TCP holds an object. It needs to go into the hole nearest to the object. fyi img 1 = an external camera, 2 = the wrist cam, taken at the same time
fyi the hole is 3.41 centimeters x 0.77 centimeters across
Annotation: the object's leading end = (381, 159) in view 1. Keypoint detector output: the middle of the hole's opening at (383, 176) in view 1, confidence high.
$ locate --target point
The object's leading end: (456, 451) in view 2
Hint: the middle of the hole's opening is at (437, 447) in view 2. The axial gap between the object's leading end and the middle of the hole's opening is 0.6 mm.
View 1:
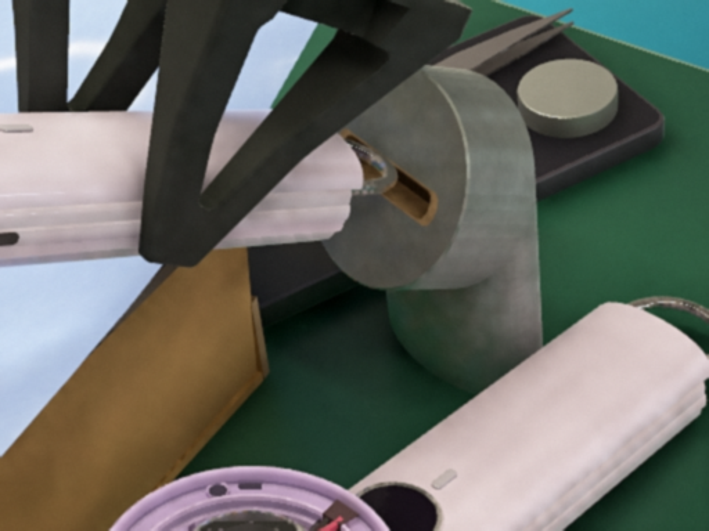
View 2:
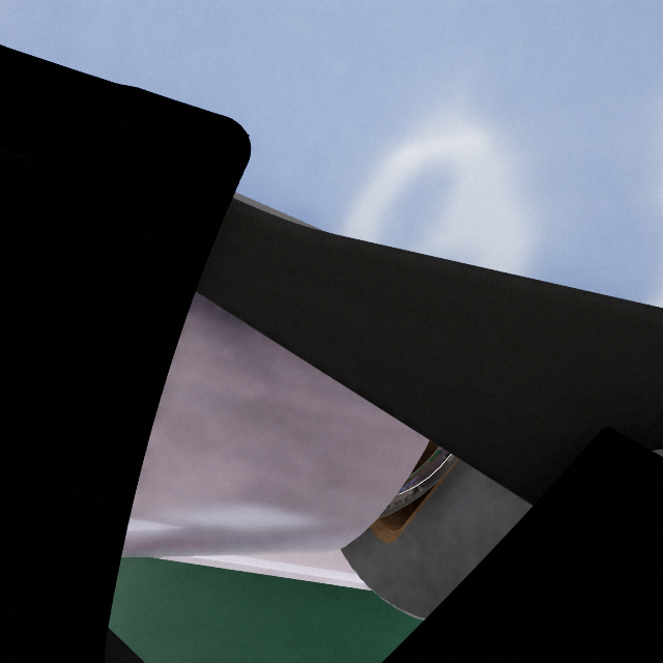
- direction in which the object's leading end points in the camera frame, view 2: [0.71, 0.20, 0.68]

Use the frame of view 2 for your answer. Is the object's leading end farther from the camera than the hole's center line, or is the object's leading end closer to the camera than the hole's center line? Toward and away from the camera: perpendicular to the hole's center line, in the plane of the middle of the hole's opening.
closer

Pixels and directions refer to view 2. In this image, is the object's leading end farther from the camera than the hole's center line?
no
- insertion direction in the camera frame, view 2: [0.66, 0.19, 0.73]
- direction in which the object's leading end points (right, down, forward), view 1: [0.72, -0.08, 0.69]
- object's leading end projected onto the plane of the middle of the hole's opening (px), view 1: (383, 159)

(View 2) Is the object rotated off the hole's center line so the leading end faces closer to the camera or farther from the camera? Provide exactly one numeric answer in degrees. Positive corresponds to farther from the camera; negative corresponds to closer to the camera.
-4

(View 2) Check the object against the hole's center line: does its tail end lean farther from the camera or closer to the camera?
farther
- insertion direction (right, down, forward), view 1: [0.72, -0.01, 0.69]
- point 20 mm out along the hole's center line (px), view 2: (362, 437)
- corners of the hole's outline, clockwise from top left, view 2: (483, 353), (515, 382), (393, 537), (368, 504)

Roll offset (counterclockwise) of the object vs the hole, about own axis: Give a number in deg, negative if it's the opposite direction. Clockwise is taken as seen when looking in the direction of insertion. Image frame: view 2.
2

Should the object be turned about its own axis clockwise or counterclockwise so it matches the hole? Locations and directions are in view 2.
clockwise
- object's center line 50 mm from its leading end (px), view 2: (200, 415)
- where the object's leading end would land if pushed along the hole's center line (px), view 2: (458, 451)

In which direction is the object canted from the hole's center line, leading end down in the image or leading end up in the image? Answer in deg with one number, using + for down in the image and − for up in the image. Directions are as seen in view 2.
0
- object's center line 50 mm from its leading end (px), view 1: (223, 166)

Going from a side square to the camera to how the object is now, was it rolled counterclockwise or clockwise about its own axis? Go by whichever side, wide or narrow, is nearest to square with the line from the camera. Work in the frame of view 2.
clockwise
